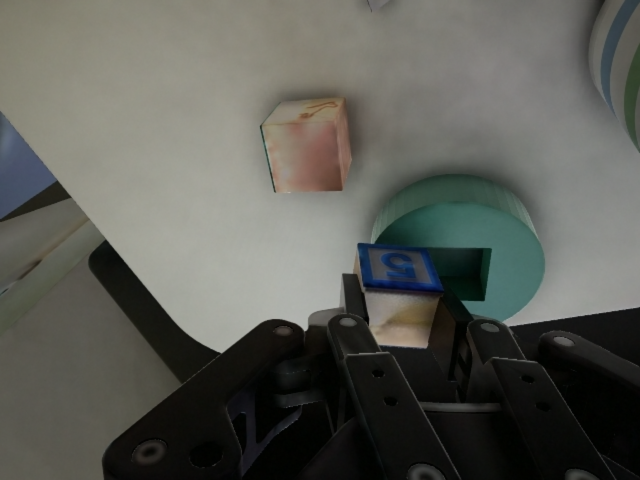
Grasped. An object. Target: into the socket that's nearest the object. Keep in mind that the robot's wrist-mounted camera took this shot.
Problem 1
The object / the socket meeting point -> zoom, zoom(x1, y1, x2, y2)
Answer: zoom(210, 120, 570, 480)
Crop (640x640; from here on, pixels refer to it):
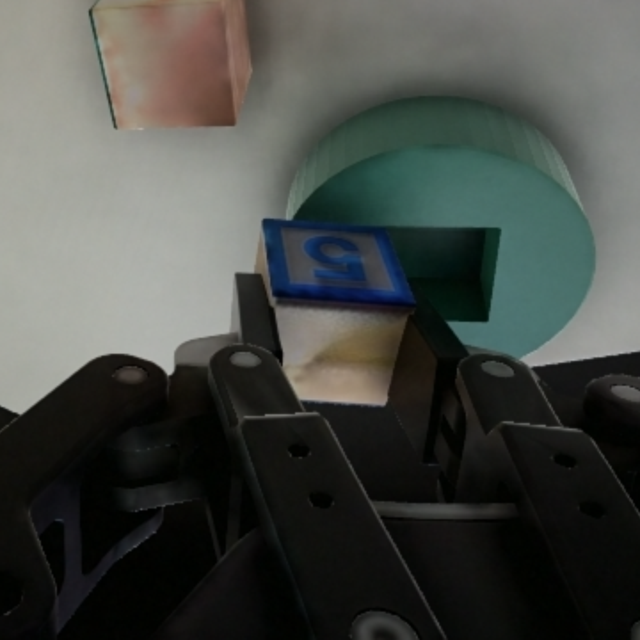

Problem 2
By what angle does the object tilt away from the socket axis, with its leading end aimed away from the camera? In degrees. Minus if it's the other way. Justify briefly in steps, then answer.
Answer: If it were straight, the object would be seen about 40° from end-on
It's seen about 37° from end-on
Its tail end leans 40 - 37 = 3° nearer to the camera, so its leading end points further from the camera
Final answer: 3

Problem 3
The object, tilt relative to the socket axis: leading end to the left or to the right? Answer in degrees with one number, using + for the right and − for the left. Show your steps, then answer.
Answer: Leading end at (313, 272)
20 mm back along its center line: (326, 327)
If it were straight, that would be at (308, 331)
The difference has a component of 17.9 px to the right
At about 4.73 px/mm, that's 17.9 / 4.73 = 3.8 mm
Its tail end leans asin(3.8 / 20) = 11° that way, so its leading end points to the left
Final answer: -11

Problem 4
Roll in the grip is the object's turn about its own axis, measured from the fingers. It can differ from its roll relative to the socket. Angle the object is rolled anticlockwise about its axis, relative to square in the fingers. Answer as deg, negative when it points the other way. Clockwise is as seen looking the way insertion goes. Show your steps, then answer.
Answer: Across its leading end, its midline runs from (254, 267) to (373, 276)
Square in the fingers, that would run from (253, 269) to (373, 274)
So it's rolled about 2° clockwise
Final answer: -2

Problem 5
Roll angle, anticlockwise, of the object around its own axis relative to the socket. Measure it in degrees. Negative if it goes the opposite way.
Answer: -12

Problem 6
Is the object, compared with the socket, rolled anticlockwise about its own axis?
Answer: no

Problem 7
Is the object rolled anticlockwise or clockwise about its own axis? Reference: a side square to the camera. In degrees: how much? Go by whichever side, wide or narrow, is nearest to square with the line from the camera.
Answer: clockwise, 20°

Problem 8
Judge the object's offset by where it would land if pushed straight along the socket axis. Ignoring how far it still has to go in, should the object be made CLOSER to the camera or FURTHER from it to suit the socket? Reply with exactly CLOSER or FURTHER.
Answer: FURTHER

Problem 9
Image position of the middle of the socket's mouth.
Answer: (430, 275)

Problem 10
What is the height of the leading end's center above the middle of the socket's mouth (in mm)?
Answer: 10.3 mm

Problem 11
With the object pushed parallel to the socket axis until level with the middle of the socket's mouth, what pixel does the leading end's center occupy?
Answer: (316, 245)
